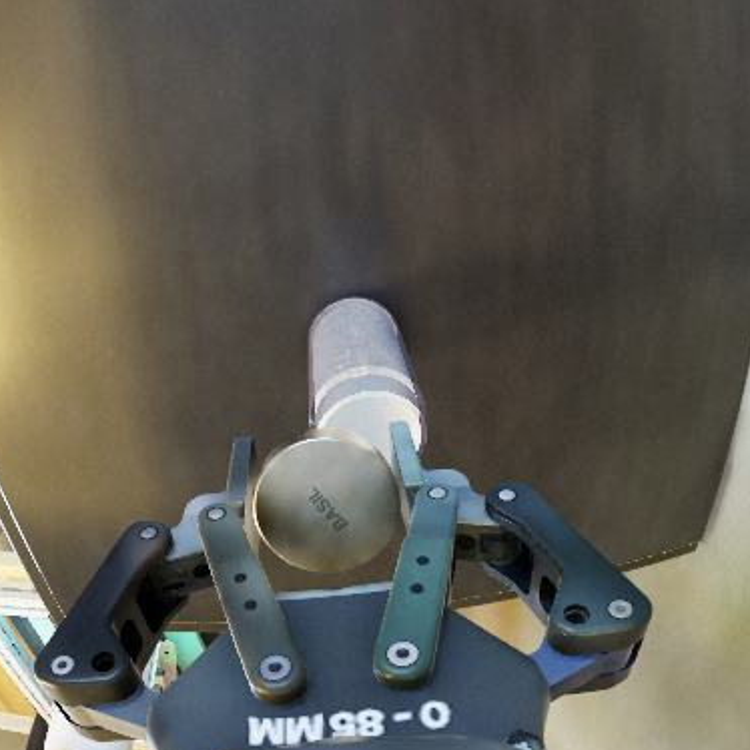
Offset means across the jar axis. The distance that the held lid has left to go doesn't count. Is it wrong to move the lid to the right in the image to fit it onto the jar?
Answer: No
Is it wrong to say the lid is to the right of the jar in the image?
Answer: Yes
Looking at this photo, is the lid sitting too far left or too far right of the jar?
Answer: It's sitting too far left.
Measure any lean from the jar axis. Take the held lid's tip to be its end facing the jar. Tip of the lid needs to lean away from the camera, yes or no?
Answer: No
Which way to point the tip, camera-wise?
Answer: Toward the camera.
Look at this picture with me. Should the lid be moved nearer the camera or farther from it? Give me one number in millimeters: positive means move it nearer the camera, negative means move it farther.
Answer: +3.1 mm
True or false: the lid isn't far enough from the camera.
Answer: False
